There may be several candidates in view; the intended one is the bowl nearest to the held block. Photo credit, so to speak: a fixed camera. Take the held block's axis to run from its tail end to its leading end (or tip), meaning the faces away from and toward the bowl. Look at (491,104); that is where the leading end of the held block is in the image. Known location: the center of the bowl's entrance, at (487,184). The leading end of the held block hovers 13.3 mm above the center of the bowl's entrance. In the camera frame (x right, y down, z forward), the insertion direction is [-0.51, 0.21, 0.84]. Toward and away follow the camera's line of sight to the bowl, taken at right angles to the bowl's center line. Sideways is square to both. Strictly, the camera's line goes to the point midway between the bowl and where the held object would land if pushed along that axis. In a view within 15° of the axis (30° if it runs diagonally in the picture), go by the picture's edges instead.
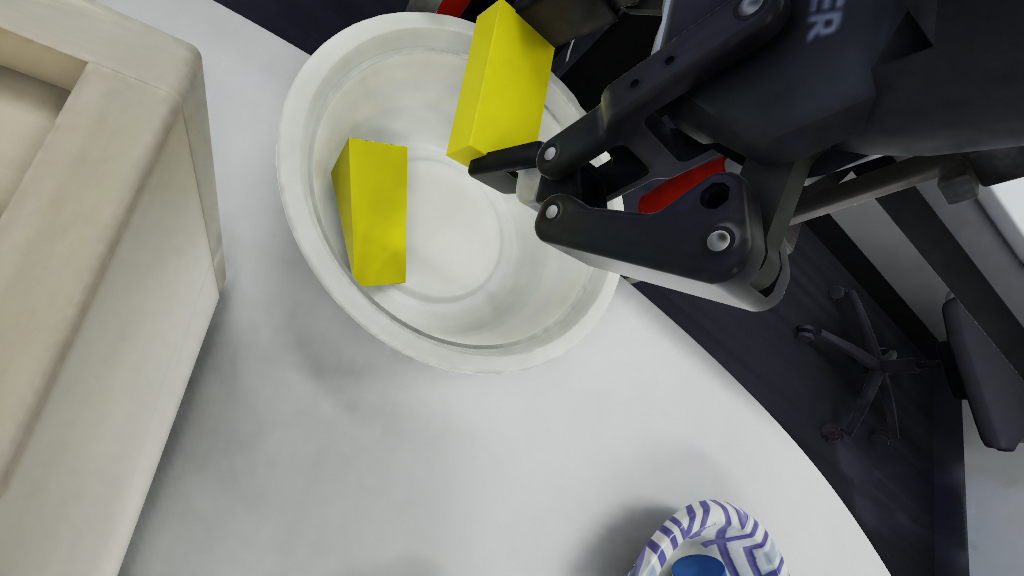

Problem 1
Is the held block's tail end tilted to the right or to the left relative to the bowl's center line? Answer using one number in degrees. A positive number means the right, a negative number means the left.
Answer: 15
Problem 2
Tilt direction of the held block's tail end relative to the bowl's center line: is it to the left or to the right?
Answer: right
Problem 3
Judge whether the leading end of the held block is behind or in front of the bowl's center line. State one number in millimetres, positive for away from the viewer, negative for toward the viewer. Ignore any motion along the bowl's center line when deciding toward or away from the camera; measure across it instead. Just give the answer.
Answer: 18.5
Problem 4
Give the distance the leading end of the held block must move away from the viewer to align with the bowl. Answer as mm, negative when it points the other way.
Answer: -18.5
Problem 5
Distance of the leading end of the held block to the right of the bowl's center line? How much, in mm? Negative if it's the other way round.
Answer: -20.9
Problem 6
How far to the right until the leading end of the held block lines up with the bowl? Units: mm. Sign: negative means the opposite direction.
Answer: 20.9
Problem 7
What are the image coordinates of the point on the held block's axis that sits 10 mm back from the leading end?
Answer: (507,95)
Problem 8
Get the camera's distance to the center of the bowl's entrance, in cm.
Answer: 19.0 cm
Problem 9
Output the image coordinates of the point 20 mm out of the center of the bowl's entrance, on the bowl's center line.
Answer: (512,162)
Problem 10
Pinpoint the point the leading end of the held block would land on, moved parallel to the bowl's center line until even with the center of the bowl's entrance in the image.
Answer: (476,121)
